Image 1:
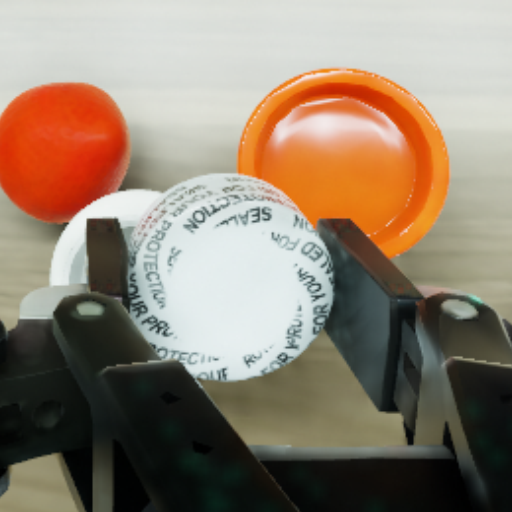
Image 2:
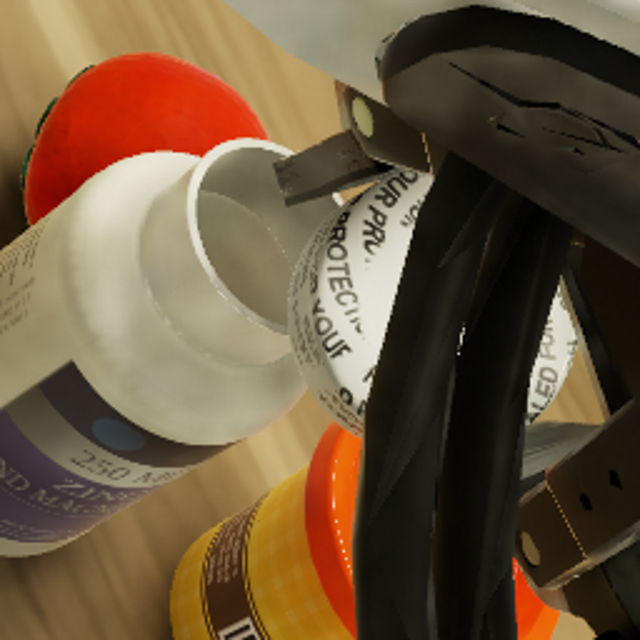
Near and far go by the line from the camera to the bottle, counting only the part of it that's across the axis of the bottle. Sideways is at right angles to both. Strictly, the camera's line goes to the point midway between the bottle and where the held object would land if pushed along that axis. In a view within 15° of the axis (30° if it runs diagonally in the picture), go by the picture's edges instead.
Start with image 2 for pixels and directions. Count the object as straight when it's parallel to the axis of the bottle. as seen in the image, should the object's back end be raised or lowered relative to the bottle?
it should be raised.

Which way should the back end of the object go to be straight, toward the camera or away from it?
Away from the camera, by 27°.

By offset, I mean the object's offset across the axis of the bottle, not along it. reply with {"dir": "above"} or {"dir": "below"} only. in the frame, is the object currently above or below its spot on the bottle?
{"dir": "below"}

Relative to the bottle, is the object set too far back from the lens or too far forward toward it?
Too far back from the lens, 4.9 mm.

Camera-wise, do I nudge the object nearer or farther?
nearer
